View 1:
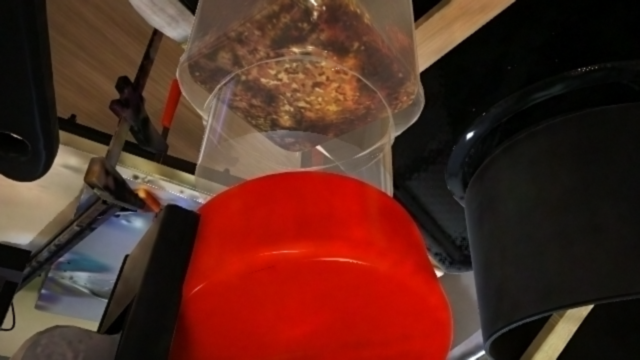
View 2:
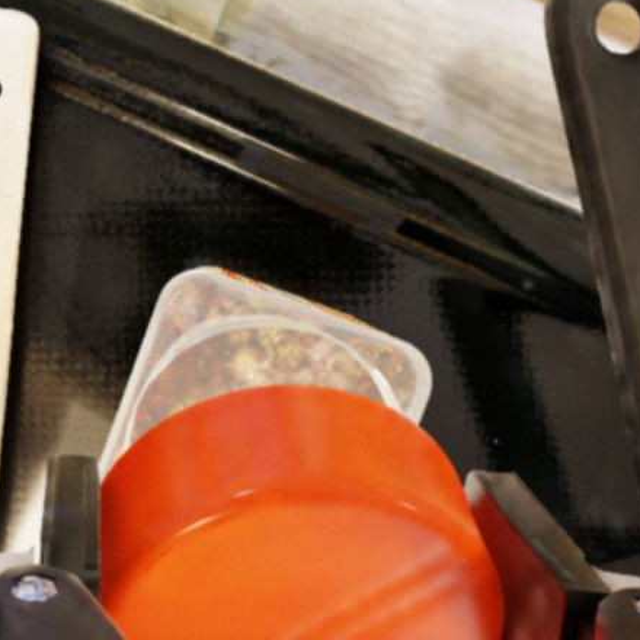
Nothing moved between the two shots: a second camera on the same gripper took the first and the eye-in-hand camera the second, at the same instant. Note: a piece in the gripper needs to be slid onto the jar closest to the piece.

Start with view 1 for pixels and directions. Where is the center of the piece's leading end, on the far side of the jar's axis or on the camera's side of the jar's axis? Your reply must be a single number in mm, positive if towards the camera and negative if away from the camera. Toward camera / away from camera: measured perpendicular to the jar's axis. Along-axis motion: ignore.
4.7

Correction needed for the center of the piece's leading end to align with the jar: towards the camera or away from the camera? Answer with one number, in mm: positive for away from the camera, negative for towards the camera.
4.7

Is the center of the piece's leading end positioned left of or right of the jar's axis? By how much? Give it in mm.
2.7 mm right

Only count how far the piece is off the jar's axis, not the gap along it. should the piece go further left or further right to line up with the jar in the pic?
further left

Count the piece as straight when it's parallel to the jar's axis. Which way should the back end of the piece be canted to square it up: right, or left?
It should be canted left.

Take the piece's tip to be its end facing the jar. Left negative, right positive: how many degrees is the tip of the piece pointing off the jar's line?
-7°

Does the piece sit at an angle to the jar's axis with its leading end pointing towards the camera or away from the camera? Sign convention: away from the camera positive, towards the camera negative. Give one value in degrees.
25

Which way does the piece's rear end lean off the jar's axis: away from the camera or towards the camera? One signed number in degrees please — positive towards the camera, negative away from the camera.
25

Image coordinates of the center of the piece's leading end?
[298, 279]

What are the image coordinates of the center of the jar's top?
[294, 193]

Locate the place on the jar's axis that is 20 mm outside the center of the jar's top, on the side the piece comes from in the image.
[287, 265]

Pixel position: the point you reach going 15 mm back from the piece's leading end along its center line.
[305, 334]

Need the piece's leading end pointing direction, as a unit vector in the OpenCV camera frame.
[-0.12, -0.53, 0.84]

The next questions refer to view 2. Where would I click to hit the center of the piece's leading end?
[274, 544]

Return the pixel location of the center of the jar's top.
[267, 473]

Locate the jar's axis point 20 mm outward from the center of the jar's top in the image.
[273, 500]

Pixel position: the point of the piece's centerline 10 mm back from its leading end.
[284, 591]

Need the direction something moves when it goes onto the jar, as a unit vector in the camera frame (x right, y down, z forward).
[0.06, -0.04, 1.00]

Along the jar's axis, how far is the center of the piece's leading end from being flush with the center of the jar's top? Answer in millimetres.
25.3 mm

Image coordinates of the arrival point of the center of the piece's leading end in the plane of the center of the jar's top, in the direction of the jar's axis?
[266, 505]

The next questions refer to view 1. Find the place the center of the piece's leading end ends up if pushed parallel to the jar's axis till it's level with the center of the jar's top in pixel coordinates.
[305, 184]
